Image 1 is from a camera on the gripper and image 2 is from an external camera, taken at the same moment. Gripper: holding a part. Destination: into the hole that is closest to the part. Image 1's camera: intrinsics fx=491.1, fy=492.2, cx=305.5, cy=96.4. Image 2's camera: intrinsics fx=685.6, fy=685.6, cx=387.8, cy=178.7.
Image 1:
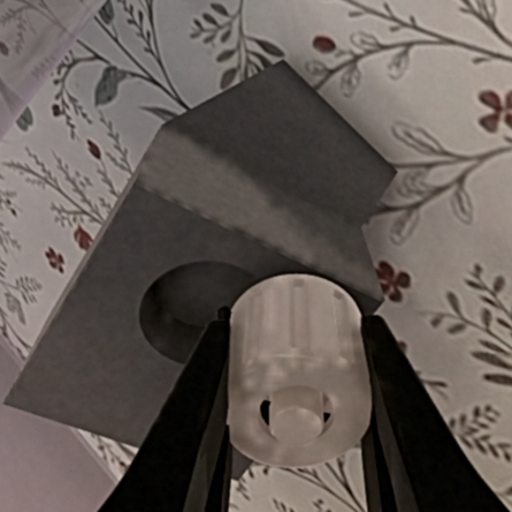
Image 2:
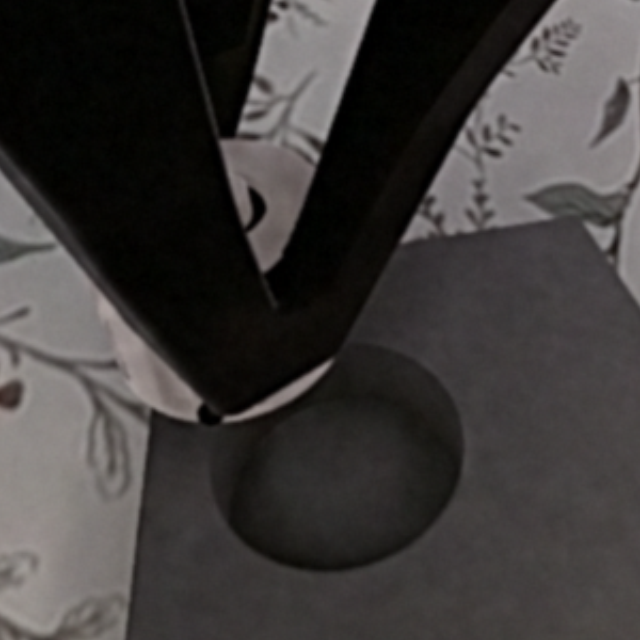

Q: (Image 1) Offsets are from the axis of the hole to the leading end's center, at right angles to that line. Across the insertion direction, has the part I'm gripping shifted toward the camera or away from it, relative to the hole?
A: It has shifted toward the camera.
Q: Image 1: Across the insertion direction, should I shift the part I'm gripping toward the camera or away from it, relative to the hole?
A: I should shift it away from the camera.
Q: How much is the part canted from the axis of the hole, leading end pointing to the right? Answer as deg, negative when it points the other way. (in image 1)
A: +3
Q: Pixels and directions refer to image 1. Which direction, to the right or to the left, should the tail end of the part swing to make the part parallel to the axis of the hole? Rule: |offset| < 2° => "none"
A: right
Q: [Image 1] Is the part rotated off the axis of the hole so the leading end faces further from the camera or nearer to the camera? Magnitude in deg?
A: further, 1°
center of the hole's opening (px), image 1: [207, 316]
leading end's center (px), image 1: [294, 330]
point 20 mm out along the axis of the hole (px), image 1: [196, 401]
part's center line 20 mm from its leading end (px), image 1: [296, 421]
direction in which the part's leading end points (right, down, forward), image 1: [-0.04, -0.32, 0.95]
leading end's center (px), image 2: [235, 321]
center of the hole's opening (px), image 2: [337, 440]
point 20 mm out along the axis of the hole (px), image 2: [318, 317]
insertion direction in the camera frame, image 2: [0.05, 0.82, 0.58]
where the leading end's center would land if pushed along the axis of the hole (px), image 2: [243, 354]
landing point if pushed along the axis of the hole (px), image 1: [292, 308]
